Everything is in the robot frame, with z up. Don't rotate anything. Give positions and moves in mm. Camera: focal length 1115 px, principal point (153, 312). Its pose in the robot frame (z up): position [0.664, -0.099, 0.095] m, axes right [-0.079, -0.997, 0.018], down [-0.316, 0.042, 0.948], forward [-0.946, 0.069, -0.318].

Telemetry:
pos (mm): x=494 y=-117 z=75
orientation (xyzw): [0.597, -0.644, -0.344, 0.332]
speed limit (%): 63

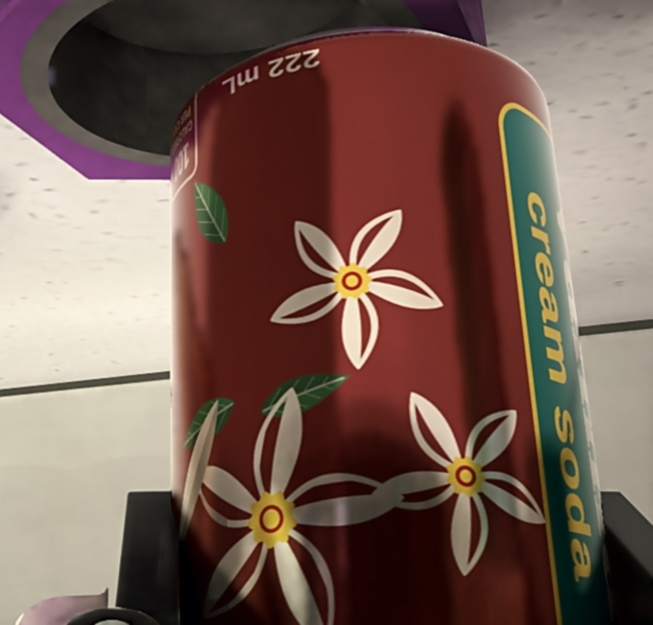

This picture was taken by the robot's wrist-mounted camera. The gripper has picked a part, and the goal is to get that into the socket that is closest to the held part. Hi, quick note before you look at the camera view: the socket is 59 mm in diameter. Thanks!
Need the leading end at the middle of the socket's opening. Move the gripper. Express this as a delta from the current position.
x=-9 y=20 z=-12
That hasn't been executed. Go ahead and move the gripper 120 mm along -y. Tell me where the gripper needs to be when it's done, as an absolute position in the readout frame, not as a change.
x=494 y=-237 z=75
